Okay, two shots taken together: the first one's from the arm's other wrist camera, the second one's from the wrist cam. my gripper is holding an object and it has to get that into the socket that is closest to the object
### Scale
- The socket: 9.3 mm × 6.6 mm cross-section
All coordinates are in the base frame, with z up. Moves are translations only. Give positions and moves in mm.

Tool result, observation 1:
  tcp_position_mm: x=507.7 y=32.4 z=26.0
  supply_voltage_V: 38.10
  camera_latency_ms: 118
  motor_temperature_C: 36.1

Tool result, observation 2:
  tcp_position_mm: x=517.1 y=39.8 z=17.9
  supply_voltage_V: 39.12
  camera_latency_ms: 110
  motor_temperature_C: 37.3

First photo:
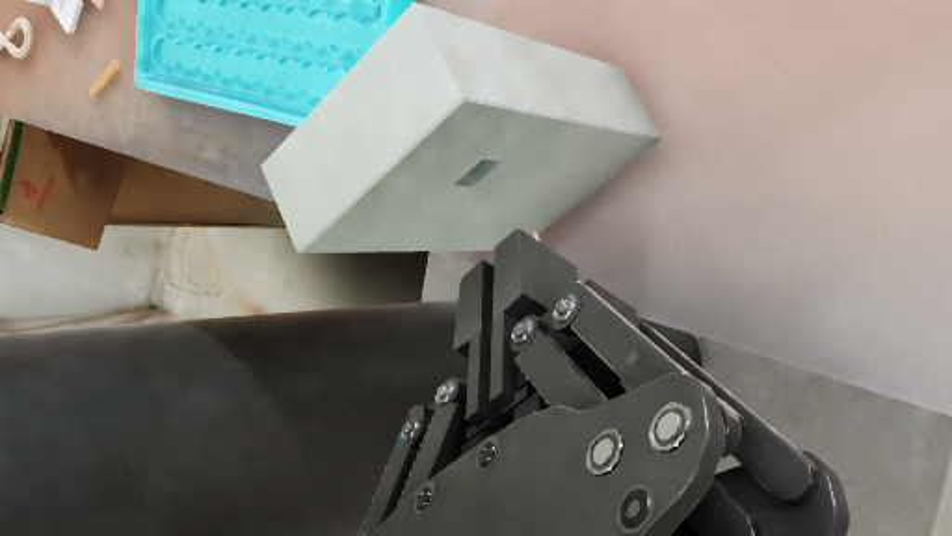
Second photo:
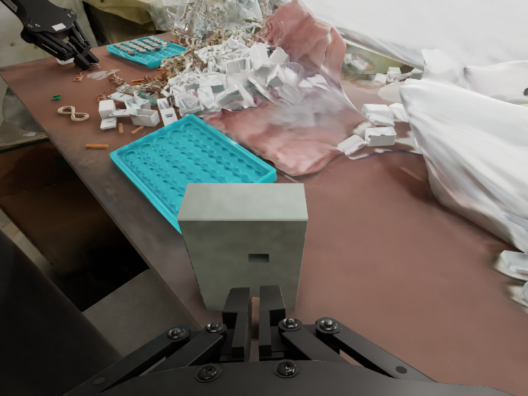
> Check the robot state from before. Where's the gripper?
x=517.1 y=39.8 z=17.9

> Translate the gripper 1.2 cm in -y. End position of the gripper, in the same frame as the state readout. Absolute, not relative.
x=517.1 y=27.8 z=17.9

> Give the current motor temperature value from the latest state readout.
37.3 C

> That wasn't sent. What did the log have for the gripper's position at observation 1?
x=507.7 y=32.4 z=26.0
